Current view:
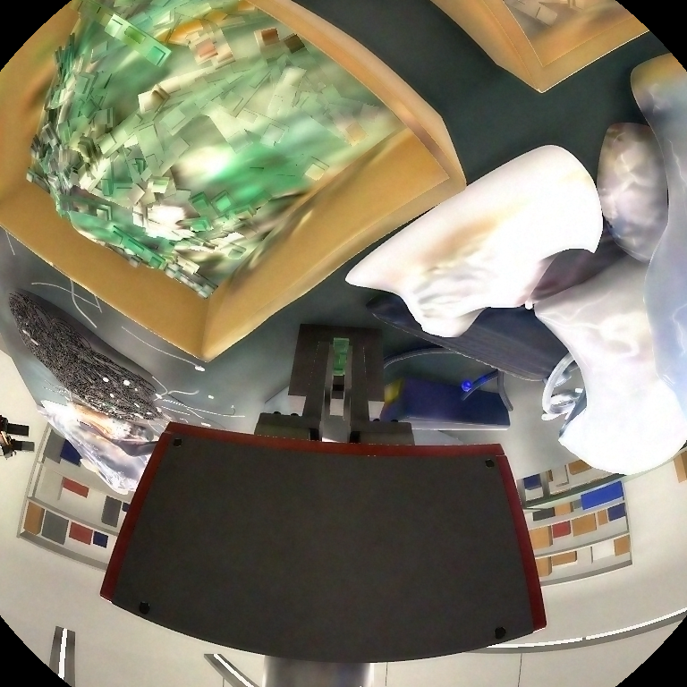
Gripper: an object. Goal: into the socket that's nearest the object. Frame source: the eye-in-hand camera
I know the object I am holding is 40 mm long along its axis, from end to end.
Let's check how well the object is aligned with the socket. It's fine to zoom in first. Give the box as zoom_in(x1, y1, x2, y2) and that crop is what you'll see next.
zoom_in(280, 310, 380, 410)
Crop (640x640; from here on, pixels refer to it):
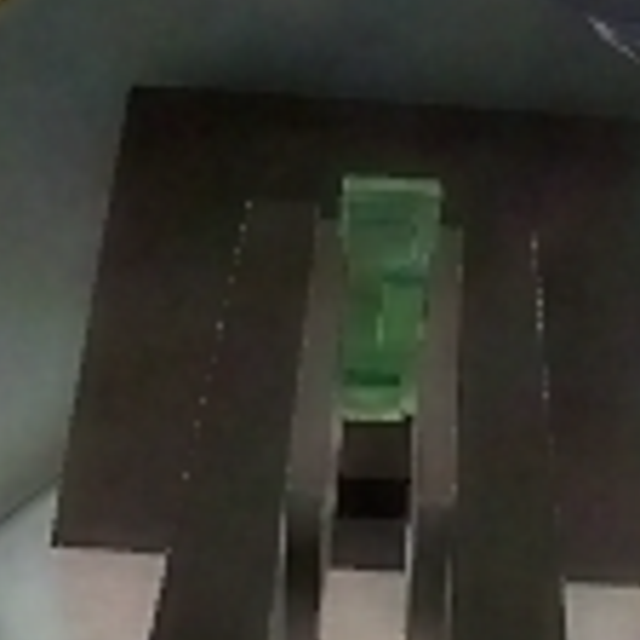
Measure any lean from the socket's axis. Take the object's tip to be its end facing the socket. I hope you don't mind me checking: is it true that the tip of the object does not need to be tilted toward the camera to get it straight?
No
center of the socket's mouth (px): (373, 498)
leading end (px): (378, 412)
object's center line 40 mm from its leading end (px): (391, 192)
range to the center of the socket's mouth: 22.3 cm
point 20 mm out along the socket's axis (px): (380, 405)
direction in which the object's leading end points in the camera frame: [-0.04, 0.57, 0.82]
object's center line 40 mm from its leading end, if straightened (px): (395, 171)
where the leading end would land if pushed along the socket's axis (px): (371, 510)
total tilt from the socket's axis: 3°
